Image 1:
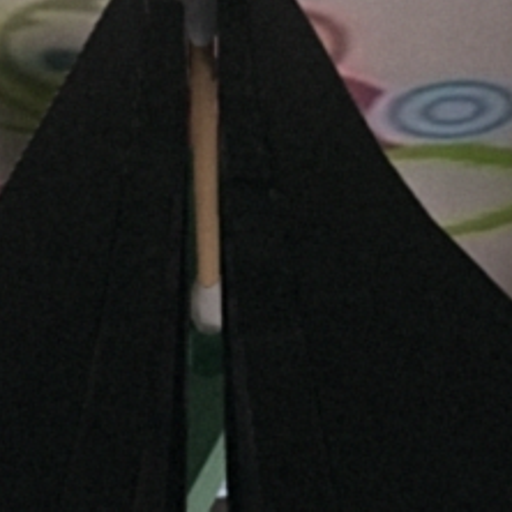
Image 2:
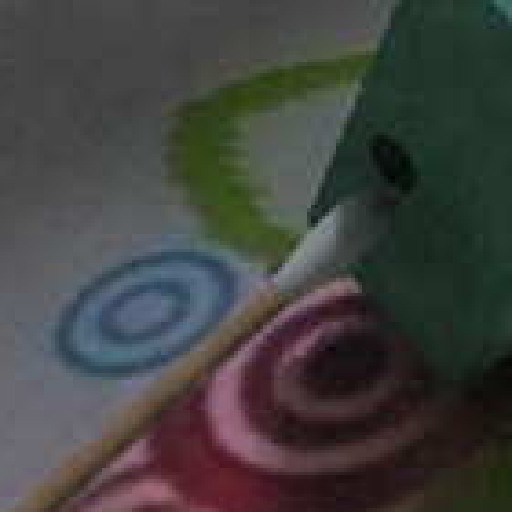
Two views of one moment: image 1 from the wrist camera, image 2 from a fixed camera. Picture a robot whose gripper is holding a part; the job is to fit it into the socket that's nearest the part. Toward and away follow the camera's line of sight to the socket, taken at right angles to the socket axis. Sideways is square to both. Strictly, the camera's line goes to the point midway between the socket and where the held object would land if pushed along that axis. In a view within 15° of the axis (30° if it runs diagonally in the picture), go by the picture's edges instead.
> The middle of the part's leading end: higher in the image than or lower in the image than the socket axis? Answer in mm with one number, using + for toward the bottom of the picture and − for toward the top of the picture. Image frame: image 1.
-2
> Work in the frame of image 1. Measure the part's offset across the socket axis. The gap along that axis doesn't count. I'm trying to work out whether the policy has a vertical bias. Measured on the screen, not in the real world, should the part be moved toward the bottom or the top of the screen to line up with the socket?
Bottom
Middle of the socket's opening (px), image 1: (208, 350)
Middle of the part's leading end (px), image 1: (209, 323)
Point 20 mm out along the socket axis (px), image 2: (186, 307)
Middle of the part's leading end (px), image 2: (391, 194)
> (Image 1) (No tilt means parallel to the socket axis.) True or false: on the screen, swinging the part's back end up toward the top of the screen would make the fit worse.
True
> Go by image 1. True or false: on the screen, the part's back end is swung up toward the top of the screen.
True
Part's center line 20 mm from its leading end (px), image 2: (197, 367)
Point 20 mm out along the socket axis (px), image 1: (210, 298)
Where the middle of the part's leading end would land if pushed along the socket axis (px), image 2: (398, 189)
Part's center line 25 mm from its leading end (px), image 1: (206, 217)
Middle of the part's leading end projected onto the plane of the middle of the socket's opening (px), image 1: (209, 325)
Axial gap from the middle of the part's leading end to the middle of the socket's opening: 1 mm
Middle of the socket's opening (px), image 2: (393, 164)
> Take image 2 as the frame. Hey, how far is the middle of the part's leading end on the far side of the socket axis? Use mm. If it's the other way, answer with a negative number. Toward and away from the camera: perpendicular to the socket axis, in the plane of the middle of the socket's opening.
2
